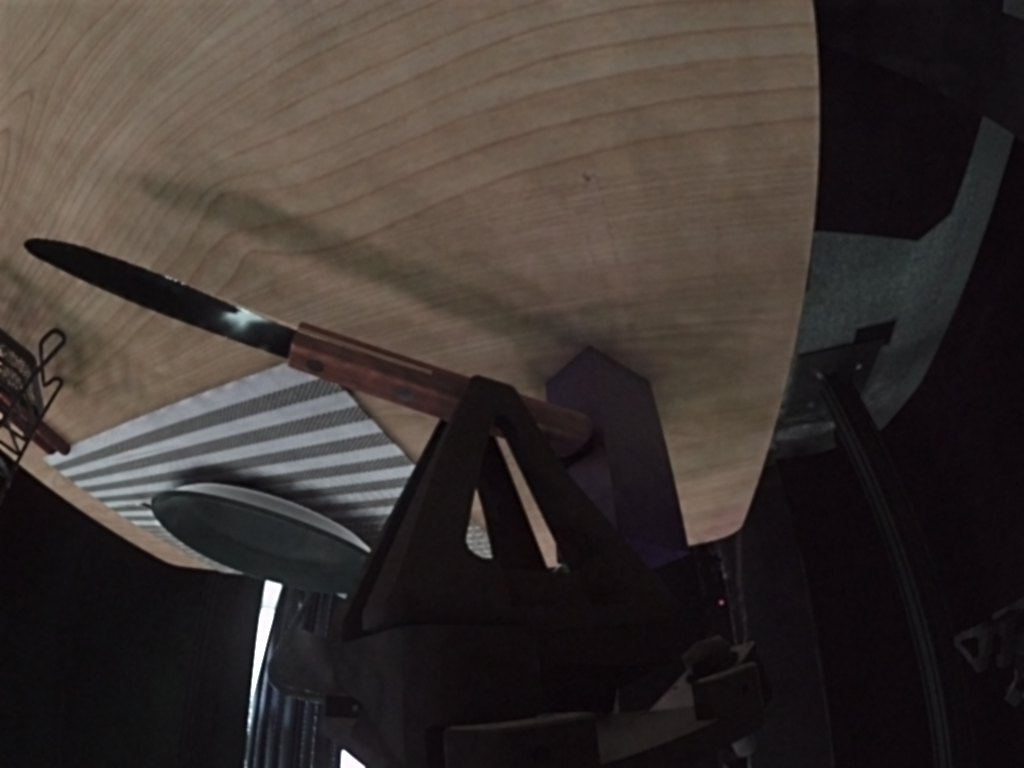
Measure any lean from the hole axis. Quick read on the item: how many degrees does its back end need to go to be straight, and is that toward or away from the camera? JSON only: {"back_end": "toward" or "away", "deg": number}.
{"back_end": "toward", "deg": 4}
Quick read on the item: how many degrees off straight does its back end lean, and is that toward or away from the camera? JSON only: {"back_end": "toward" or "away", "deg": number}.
{"back_end": "away", "deg": 4}
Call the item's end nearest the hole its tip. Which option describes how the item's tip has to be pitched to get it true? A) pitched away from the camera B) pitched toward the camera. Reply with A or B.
A
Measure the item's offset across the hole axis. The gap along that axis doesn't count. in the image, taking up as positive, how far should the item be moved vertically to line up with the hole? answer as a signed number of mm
-4.1 mm
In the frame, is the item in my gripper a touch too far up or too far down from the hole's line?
up
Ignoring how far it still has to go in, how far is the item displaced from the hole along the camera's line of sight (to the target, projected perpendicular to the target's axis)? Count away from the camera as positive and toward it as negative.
-3.3 mm
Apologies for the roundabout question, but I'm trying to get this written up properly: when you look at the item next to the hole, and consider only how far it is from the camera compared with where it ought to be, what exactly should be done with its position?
Move it farther from the camera
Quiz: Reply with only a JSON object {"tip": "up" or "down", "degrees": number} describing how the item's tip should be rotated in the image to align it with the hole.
{"tip": "down", "degrees": 5}
